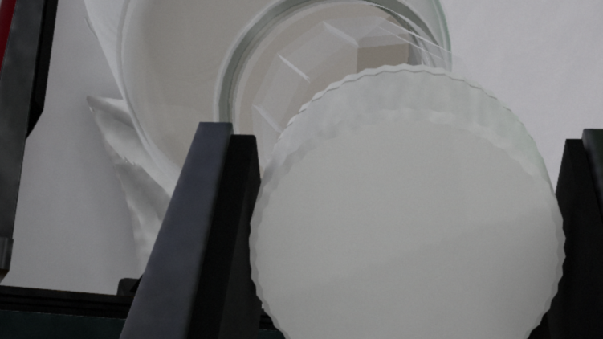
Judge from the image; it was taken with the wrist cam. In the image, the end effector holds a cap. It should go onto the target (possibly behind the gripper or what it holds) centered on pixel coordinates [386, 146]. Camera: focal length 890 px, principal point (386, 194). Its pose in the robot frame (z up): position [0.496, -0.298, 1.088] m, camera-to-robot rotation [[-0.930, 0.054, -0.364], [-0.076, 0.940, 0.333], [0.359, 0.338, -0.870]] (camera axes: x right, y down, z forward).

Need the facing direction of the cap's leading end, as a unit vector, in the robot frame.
[-0.36, -0.09, -0.93]
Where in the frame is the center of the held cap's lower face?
(404, 196)
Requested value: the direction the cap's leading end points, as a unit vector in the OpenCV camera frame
[0.01, -0.42, 0.91]
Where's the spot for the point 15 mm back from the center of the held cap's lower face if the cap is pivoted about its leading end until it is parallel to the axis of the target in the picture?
(450, 238)
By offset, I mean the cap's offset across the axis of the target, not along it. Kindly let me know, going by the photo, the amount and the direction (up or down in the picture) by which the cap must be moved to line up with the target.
Up, 4.8 mm
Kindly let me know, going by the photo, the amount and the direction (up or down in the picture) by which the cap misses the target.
Down, 4.8 mm
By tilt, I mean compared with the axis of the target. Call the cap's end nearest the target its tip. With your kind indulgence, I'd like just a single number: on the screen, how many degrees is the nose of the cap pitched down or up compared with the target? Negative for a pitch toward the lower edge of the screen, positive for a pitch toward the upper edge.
+4°
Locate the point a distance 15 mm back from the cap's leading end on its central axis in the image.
(406, 248)
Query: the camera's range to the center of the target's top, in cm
12.9 cm
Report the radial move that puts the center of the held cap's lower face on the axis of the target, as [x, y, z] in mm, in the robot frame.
[0.1, -4.9, 0.0]
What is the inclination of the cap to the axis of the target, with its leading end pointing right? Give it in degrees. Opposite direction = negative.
21
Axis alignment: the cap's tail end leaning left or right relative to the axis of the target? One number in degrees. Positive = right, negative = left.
-21
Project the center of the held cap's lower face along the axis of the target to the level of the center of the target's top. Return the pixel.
(384, 178)
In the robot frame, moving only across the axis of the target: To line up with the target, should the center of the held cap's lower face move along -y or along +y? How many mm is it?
-y, 4.9 mm
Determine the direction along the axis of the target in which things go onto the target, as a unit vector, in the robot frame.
[0.00, 0.00, -1.00]
